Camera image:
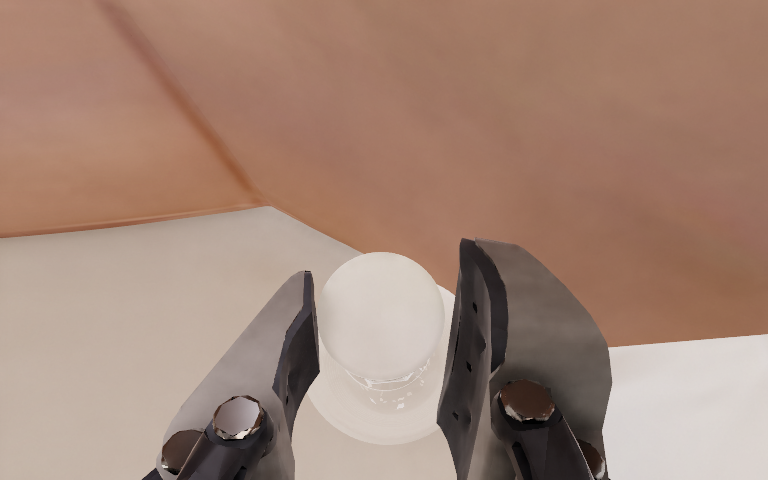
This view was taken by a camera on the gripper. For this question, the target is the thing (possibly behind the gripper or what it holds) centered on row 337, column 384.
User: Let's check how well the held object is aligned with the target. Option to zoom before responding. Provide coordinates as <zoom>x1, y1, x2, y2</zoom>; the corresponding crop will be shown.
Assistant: <zoom>240, 220, 480, 460</zoom>
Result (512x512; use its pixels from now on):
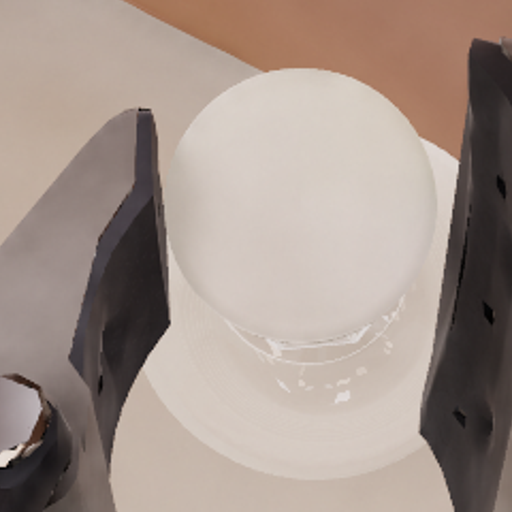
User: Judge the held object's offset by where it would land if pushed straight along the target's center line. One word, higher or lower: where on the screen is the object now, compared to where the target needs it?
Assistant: higher
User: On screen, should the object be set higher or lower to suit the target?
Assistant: lower
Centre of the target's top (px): [308, 250]
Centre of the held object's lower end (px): [302, 214]
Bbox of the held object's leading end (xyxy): [177, 92, 426, 343]
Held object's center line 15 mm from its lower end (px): [299, 202]
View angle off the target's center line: 4°
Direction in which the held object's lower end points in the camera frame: [0.01, 0.24, 0.97]
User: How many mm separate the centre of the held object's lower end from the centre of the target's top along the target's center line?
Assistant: Hard to tell when looking along the axis: about 0 to 12 mm. A side view would help.
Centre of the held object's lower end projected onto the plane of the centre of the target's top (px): [302, 215]
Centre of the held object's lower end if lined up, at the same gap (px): [308, 249]
